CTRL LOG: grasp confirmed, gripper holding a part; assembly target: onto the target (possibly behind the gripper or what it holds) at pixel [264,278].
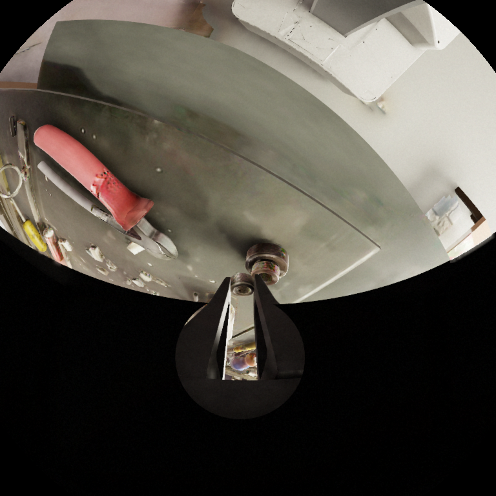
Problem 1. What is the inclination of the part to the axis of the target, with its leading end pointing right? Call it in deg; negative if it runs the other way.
-9
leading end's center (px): x=242, y=279
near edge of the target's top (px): x=266, y=270
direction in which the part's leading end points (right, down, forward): [0.00, -0.72, 0.70]
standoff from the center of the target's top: 4 mm
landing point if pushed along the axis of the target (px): x=243, y=274
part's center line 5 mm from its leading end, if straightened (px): x=241, y=285
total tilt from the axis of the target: 10 degrees
